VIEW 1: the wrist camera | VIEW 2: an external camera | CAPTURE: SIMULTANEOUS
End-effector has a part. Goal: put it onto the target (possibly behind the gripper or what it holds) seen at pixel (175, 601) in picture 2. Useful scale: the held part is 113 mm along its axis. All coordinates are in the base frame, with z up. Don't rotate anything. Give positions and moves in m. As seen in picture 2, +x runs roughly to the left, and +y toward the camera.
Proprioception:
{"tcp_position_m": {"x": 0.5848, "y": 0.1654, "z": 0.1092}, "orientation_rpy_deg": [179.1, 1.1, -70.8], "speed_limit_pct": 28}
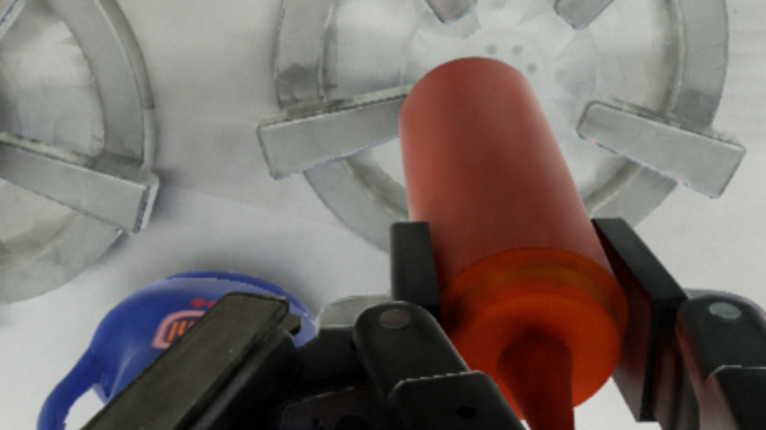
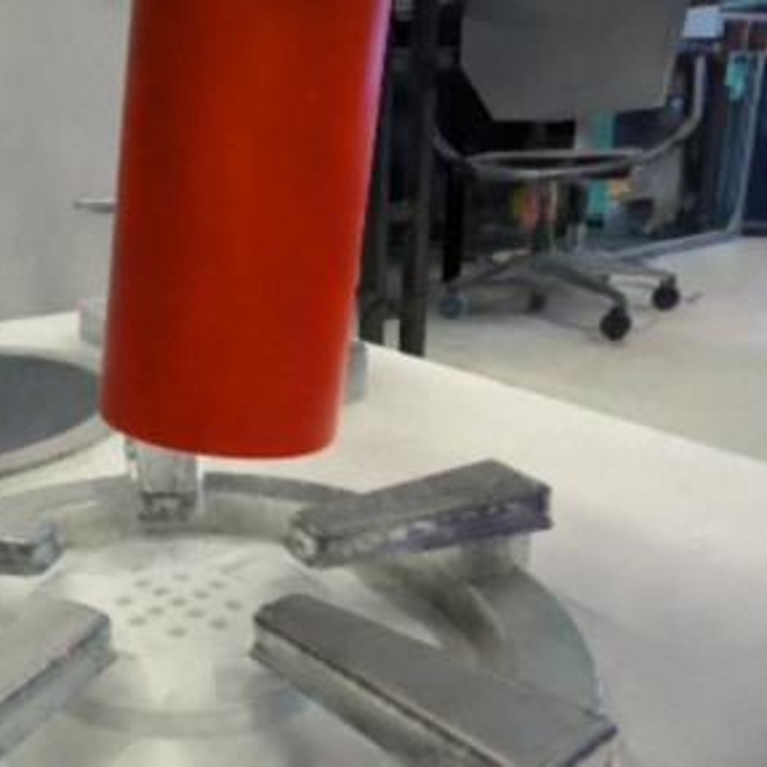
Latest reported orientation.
[179.1, 1.1, -70.8]

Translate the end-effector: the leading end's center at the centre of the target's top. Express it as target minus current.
{"x": 0.0063, "y": -0.0113, "z": -0.0355}
